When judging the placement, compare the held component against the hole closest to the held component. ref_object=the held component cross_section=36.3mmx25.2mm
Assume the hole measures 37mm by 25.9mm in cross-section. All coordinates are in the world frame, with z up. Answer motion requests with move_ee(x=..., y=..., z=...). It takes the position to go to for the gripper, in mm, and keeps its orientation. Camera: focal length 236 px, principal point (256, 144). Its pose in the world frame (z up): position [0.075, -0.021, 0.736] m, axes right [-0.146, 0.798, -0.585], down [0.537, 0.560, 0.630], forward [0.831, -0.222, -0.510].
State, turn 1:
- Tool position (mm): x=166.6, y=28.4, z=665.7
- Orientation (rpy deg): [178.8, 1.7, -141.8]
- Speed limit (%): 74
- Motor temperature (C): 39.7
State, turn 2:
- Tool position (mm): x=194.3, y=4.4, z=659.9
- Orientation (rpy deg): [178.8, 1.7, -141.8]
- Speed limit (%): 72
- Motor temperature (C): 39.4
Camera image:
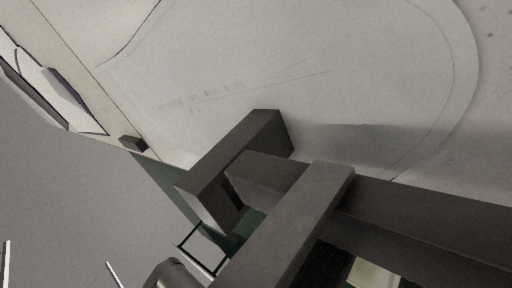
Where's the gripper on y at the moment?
4.4 mm
